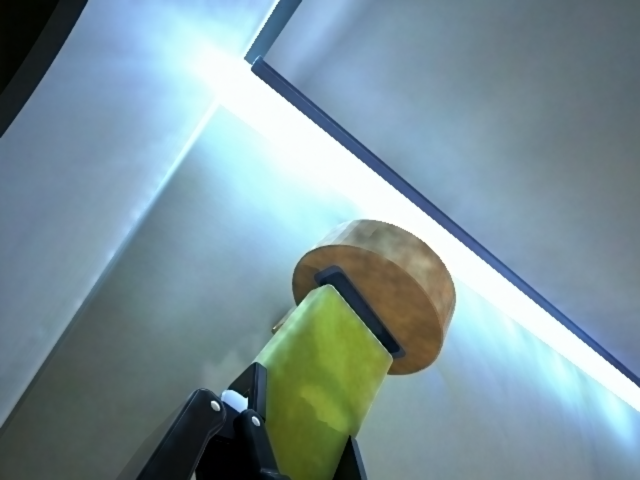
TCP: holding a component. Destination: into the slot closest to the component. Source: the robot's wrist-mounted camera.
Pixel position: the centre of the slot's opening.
(359, 315)
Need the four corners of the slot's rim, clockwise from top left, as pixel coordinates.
(317, 280), (340, 269), (402, 351), (375, 356)
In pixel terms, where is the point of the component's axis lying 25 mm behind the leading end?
(334, 352)
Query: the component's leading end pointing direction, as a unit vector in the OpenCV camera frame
[0.52, -0.55, 0.65]
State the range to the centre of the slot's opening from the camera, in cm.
23.4 cm
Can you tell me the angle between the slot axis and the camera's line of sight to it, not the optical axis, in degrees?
50
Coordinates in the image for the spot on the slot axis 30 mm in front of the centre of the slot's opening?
(338, 347)
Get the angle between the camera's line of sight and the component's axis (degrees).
57
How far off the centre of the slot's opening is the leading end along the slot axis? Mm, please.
8.0 mm
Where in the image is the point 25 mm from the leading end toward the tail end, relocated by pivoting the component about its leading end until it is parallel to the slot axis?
(335, 350)
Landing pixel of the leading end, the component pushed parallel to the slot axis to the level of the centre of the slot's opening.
(358, 314)
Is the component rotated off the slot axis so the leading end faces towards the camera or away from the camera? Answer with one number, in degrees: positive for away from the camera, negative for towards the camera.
-5
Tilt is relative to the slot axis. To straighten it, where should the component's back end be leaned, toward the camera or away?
It should be leaned toward the camera.
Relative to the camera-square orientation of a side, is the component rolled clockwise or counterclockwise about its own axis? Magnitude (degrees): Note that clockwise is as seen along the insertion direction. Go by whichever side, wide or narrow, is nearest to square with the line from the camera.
27 degrees clockwise
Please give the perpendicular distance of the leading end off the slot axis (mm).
0.4
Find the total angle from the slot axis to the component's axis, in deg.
5
